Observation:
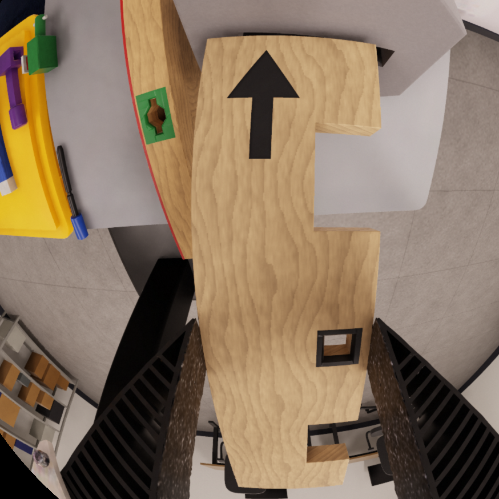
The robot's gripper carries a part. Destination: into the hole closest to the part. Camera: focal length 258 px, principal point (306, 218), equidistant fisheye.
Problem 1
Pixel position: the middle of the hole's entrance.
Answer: (317, 46)
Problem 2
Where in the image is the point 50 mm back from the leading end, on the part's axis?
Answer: (287, 151)
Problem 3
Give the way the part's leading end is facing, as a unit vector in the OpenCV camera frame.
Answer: [0.02, -1.00, -0.07]
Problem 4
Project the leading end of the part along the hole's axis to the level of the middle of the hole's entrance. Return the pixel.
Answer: (292, 35)
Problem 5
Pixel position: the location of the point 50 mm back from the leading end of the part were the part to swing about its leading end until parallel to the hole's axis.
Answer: (286, 149)
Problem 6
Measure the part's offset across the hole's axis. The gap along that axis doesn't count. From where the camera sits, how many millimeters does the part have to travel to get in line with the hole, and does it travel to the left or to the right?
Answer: 11.7 mm, to the right
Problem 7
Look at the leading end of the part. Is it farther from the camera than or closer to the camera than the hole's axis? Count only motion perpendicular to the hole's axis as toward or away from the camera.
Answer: closer
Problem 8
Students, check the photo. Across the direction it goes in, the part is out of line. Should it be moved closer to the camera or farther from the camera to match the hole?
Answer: Farther
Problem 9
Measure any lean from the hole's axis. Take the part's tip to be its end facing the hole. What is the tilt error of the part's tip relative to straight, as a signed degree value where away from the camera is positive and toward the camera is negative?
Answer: -5.2°
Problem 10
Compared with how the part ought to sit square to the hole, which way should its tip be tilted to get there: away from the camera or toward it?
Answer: Away from the camera
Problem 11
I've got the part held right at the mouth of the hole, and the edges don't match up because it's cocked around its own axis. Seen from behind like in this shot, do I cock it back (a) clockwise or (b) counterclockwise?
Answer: a
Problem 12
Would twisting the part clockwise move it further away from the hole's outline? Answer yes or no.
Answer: No
